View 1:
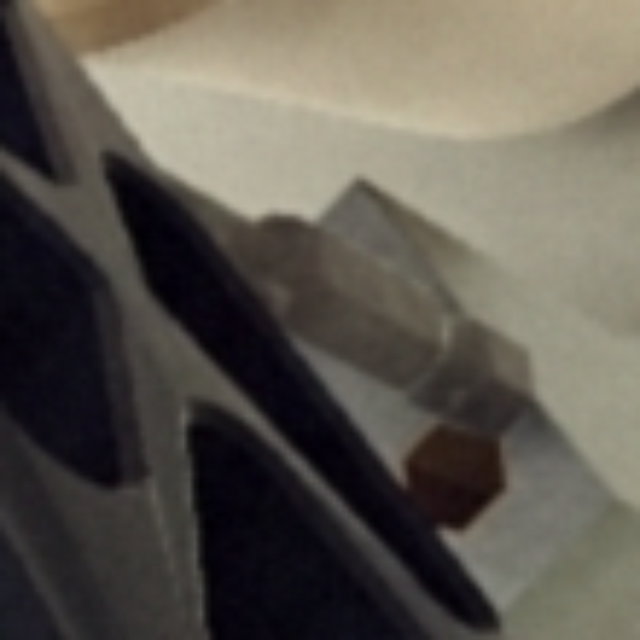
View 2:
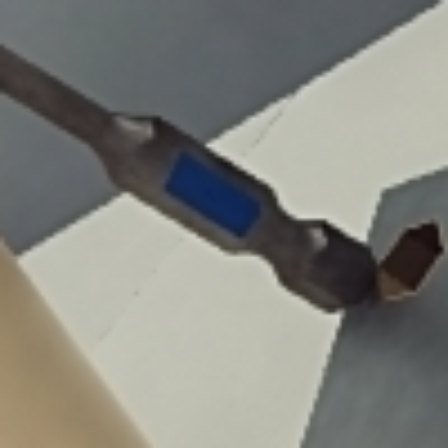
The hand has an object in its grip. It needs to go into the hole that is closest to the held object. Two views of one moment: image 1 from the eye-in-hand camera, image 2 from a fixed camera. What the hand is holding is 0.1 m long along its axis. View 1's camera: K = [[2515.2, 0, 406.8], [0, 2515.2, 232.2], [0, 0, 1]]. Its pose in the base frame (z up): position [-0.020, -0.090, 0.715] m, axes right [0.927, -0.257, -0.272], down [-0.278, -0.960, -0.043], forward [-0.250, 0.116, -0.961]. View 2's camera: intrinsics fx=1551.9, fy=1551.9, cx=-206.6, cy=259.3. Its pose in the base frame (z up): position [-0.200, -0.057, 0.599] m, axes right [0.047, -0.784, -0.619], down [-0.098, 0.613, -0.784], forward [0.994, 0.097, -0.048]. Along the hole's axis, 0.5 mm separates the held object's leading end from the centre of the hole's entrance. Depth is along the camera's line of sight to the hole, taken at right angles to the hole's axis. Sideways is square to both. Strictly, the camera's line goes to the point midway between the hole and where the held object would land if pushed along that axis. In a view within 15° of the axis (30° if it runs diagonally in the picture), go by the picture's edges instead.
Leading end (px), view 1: (496, 392)
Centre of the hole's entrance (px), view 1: (453, 472)
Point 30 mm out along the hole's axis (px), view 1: (172, 337)
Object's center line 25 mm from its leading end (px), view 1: (274, 269)
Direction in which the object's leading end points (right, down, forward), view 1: [0.53, 0.32, 0.79]
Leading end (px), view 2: (356, 286)
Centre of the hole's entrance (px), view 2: (409, 260)
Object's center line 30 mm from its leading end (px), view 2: (87, 121)
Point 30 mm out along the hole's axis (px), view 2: (134, 87)
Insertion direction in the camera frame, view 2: [0.85, 0.48, 0.21]
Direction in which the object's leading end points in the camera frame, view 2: [0.85, 0.48, 0.21]
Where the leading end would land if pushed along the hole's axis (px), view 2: (360, 288)
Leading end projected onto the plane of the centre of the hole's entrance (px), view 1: (500, 394)
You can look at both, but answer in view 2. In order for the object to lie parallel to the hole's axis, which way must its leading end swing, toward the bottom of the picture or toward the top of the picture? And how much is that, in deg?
0°
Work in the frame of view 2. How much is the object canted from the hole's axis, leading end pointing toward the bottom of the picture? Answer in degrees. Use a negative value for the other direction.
0
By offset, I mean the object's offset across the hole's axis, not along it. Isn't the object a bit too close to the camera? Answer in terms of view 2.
No
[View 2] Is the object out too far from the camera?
Yes
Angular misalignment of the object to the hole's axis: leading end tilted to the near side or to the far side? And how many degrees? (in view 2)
0°
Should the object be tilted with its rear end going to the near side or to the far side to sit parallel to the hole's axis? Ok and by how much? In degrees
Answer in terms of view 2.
0°
